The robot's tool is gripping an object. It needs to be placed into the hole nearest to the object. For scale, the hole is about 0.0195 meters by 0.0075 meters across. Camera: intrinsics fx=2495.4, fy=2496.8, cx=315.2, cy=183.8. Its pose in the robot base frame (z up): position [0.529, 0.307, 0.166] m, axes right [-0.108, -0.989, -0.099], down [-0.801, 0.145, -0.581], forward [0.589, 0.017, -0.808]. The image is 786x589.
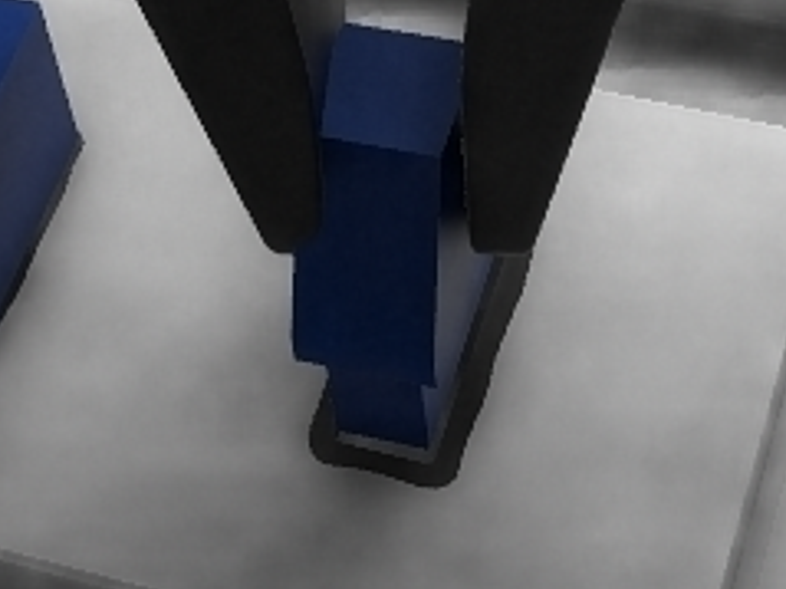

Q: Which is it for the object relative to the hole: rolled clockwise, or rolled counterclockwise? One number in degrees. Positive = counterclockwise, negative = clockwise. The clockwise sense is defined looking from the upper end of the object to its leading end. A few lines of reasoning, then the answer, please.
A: Across its leading end, its midline runs from [373, 326] to [464, 344]
Matched to the hole, that would run from [373, 325] to [464, 345]
So it's rolled about 2° counterclockwise
=> 2
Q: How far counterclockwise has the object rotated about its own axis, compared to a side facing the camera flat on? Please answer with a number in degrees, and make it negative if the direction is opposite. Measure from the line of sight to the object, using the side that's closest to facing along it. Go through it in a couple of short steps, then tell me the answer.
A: Across its leading end, its midline runs from [373, 326] to [464, 344]
Square to the camera, that would run from [371, 340] to [465, 330]
So it's rolled about 21° clockwise
=> -21
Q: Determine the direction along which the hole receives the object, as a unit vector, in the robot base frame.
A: [0.00, 0.00, -1.00]
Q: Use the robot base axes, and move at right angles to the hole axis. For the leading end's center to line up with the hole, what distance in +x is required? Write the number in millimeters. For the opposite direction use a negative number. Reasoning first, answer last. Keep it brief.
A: Move right ≈ 0.3 mm, along [-0.03, -1.00, 0.00]
Move away from the camera ≈ 0.2 mm, along [1.00, -0.03, 0.00]
x: 0.3 × -0.03 + 0.2 × 1.0 = 0.2 mm
=> 0.2
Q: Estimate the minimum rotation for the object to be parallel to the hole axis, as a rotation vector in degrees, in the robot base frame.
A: [0, -4, 0]
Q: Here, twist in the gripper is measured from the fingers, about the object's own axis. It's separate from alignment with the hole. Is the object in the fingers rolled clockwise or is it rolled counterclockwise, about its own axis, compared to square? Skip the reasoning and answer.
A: clockwise
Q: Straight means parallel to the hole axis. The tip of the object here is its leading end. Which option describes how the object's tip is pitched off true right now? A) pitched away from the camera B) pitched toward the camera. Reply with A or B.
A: B
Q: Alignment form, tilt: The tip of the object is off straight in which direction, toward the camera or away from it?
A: The tip is off straight by 4° toward the camera.
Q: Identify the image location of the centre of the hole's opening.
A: [423, 338]
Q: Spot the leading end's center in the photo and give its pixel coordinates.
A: [418, 335]
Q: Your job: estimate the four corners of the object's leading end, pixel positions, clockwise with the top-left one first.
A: [409, 228], [497, 245], [428, 449], [335, 430]
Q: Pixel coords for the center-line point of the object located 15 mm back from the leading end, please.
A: [403, 202]
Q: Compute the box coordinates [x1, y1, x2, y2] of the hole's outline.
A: [331, 219, 511, 466]
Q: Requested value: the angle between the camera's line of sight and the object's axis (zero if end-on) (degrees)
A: 36
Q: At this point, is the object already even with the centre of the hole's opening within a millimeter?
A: yes
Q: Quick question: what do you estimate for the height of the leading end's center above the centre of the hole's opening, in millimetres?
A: 0.8
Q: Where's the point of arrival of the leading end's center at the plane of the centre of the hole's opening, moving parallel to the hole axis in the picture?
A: [419, 341]
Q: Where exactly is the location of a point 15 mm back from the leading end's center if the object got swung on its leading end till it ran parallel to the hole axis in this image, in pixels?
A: [403, 215]
